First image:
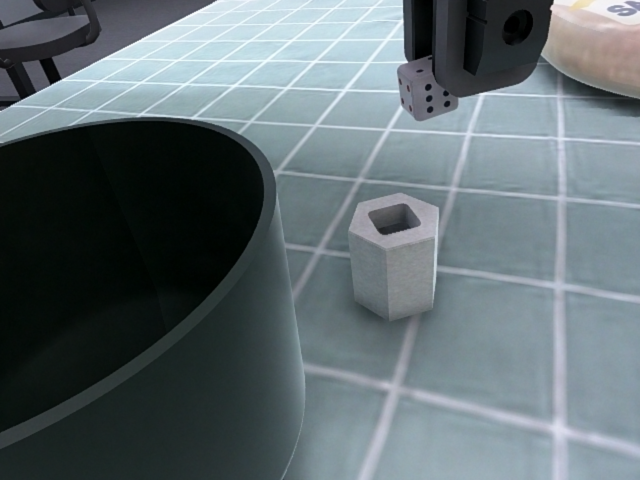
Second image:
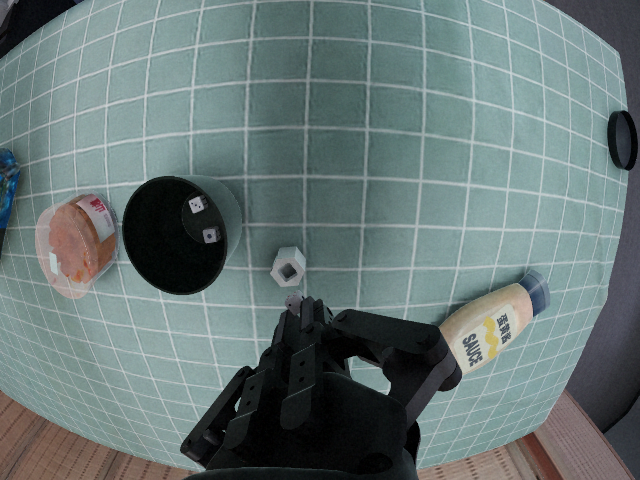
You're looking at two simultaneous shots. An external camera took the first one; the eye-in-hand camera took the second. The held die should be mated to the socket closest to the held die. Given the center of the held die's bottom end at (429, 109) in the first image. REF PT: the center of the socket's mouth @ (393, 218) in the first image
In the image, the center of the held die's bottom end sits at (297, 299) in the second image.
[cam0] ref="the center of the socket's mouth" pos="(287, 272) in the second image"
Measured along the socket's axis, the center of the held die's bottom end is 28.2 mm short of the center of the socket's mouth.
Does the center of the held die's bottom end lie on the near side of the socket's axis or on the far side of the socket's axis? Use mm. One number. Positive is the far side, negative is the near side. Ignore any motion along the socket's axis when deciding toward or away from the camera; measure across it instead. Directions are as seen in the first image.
6.6
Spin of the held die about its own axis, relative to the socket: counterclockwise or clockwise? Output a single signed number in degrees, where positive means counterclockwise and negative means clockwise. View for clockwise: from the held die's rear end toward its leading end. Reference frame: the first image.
-1
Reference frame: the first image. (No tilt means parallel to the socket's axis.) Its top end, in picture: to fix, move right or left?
right
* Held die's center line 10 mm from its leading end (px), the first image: (426, 70)
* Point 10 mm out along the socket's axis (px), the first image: (393, 187)
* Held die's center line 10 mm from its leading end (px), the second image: (295, 305)
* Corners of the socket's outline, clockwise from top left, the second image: (276, 270), (289, 262), (298, 274), (285, 282)
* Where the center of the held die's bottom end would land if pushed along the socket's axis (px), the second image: (298, 281)
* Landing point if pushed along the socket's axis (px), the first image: (427, 204)
